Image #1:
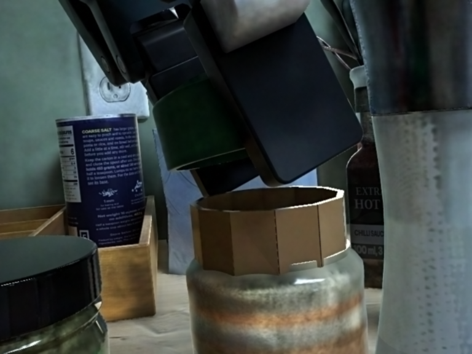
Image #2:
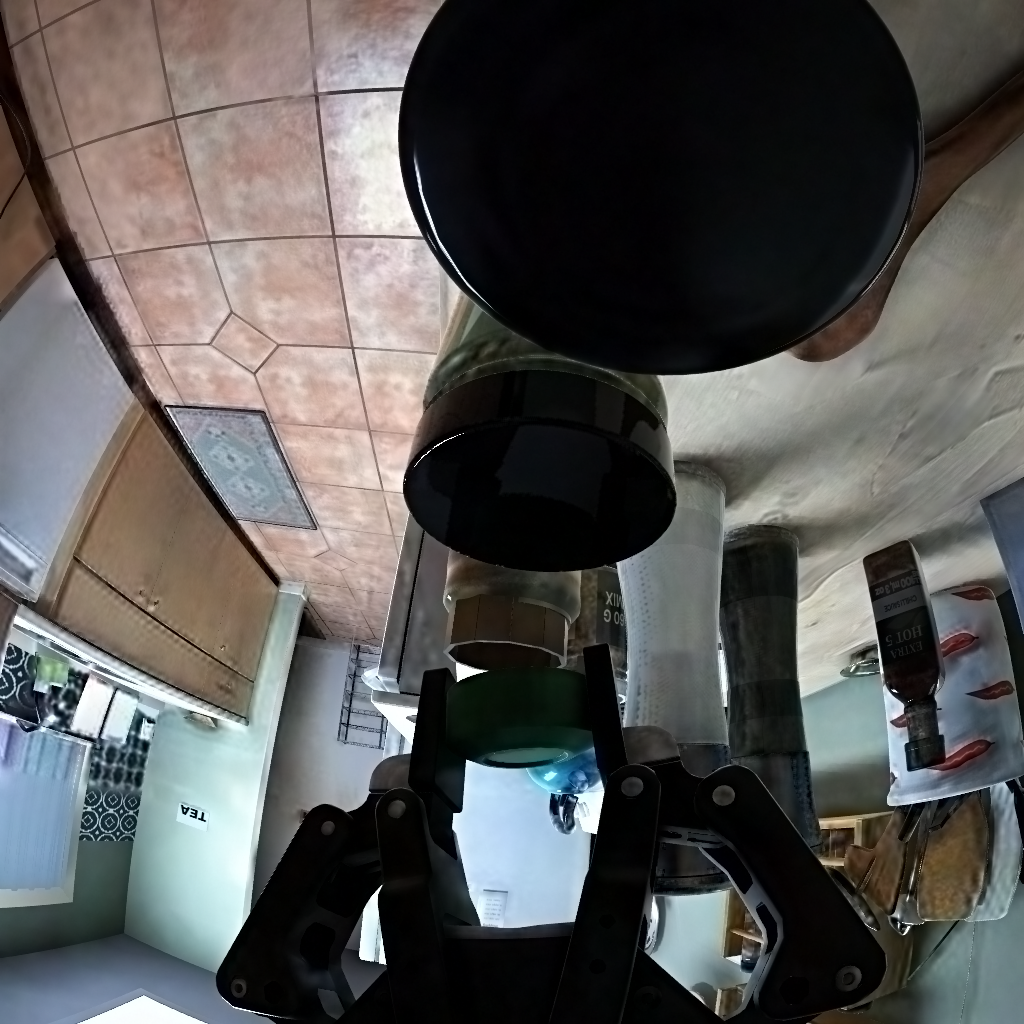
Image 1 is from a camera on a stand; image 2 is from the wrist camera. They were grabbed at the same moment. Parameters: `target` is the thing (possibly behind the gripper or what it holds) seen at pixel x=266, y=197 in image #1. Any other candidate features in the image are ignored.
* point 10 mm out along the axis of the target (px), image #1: (263, 153)
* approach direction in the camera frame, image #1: [0.08, 0.99, 0.11]

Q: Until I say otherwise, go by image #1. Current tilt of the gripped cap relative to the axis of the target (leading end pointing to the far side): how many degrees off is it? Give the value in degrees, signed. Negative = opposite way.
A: -7

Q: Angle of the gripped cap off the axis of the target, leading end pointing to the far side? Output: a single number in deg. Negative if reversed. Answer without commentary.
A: -7
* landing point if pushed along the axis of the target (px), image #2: (524, 659)

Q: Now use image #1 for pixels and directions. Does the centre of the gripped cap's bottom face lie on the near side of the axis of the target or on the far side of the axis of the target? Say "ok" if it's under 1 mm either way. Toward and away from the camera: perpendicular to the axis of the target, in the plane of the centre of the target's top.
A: far side

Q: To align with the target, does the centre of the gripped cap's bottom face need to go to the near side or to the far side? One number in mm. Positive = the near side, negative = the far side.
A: 5.1

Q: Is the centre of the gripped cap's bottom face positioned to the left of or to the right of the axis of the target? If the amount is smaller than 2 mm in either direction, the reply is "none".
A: left

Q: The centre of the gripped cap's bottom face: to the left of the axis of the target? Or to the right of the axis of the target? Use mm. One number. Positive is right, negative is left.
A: -2.6

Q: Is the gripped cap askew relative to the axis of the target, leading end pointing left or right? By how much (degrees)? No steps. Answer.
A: right, 9 deg

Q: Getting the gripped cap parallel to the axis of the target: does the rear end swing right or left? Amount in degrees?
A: right, 9 deg
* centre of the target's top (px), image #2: (504, 659)
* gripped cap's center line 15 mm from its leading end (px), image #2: (524, 746)
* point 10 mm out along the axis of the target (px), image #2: (501, 693)
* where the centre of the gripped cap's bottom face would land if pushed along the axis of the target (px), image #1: (255, 195)
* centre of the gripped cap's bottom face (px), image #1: (252, 152)
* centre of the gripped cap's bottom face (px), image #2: (521, 694)
